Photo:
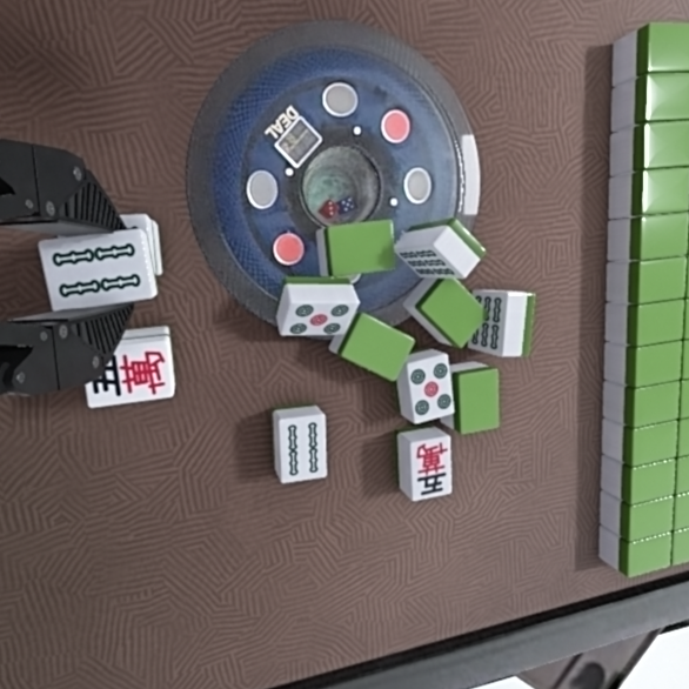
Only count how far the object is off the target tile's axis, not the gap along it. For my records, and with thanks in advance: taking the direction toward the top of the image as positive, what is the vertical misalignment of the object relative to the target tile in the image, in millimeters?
-13.0 mm
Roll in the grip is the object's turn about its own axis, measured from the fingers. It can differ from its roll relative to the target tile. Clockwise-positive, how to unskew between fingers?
+6°
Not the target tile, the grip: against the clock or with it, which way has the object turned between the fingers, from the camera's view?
against
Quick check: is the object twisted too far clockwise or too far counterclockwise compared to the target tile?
counterclockwise
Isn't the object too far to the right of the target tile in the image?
Yes
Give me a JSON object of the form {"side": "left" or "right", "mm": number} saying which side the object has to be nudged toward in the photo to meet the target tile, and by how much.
{"side": "left", "mm": 1.7}
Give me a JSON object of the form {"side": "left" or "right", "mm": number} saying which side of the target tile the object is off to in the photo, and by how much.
{"side": "right", "mm": 1.7}
